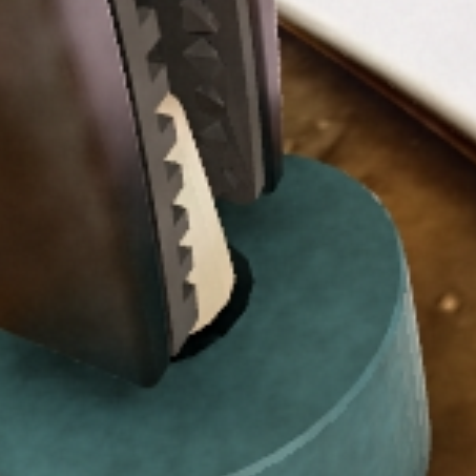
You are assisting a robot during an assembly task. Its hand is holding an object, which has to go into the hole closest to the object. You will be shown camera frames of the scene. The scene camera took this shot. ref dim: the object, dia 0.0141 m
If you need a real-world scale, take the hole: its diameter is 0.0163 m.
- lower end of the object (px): (156, 286)
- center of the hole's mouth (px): (166, 299)
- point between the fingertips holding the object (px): (107, 231)
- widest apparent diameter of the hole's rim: 179 px
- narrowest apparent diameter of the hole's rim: 114 px
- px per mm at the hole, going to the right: 11.0
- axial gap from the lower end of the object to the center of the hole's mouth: 1.9 mm
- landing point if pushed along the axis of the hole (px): (163, 301)
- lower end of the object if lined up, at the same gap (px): (160, 284)
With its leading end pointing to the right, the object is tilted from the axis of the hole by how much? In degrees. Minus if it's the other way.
-5
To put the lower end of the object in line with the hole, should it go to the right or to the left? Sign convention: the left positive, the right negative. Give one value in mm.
-0.4
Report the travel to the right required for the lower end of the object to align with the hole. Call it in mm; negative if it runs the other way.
0.4
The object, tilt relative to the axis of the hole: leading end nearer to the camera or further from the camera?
further
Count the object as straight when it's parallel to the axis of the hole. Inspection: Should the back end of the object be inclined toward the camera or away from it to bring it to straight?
The back end should be inclined 5° away from the camera.
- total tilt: 7°
